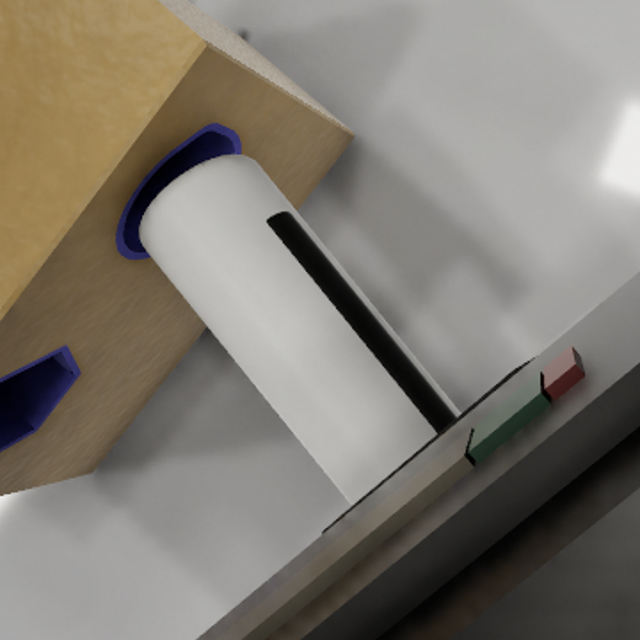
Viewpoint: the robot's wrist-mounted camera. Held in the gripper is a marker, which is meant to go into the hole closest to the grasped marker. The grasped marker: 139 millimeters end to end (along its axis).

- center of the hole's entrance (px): (182, 192)
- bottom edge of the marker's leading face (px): (137, 237)
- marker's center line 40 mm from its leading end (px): (400, 450)
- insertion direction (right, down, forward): [-0.76, -0.65, 0.03]
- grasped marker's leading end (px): (193, 195)
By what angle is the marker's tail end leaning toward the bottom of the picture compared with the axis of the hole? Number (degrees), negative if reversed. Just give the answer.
10
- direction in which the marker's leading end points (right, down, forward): [-0.63, -0.77, 0.03]
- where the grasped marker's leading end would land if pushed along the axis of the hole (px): (176, 180)
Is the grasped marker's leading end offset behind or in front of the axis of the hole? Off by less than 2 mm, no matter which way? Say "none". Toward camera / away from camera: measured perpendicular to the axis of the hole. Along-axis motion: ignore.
in front
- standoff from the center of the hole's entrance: 3 mm
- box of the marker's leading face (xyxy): [132, 147, 250, 240]
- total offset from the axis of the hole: 4 mm
